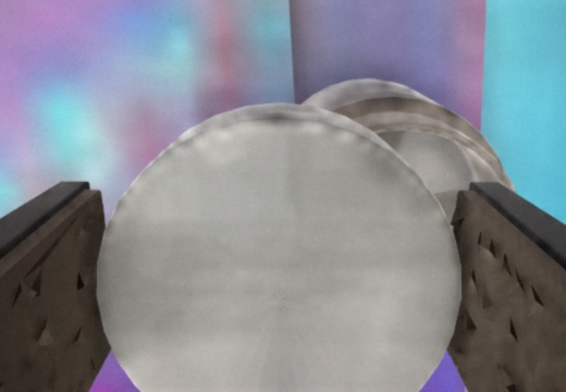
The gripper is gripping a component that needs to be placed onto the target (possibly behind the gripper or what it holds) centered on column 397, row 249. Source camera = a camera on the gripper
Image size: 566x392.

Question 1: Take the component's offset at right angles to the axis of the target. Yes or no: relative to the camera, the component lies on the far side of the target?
No
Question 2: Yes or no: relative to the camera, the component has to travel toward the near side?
No
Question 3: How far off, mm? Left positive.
19.8 mm
